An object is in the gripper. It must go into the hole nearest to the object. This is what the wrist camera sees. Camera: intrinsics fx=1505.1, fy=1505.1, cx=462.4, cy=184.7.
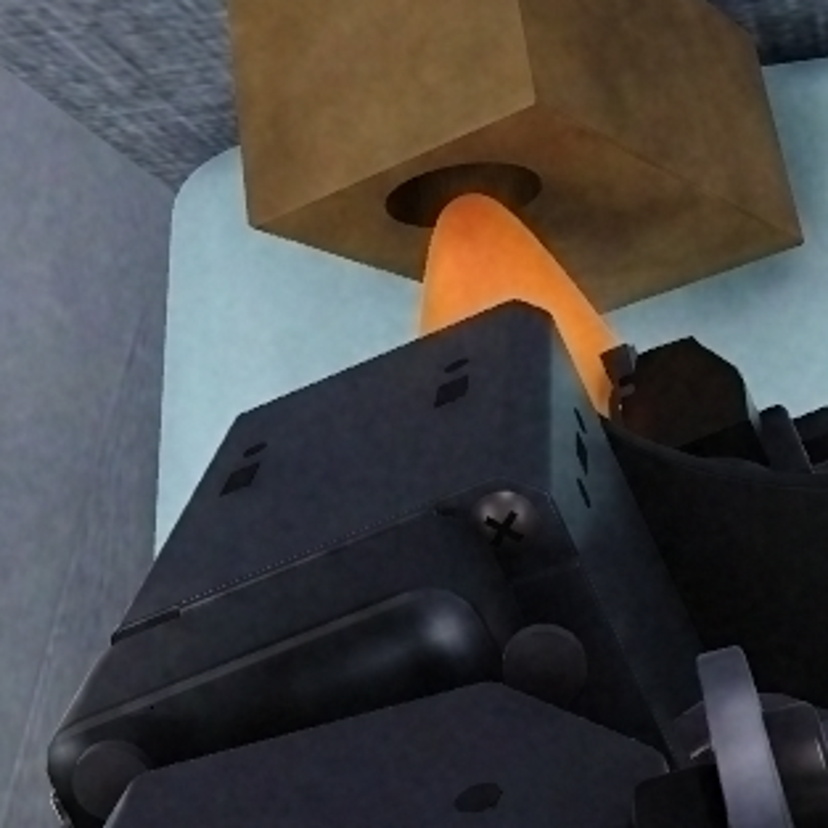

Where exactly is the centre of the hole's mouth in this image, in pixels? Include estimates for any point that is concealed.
(463, 196)
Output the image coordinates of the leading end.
(463, 197)
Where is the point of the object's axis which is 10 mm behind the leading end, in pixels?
(484, 266)
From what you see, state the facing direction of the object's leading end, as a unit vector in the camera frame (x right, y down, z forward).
[-0.26, -0.88, 0.40]
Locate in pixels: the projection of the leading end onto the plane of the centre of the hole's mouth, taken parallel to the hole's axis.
(459, 172)
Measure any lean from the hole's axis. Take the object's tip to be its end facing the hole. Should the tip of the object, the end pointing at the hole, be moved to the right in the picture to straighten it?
Yes
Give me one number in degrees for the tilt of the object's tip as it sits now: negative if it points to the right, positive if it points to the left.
+7°
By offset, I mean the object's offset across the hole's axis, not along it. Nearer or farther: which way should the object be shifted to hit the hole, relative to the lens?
Farther
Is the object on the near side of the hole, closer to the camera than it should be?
Yes
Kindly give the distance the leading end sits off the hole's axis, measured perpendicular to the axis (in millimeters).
8.4 mm
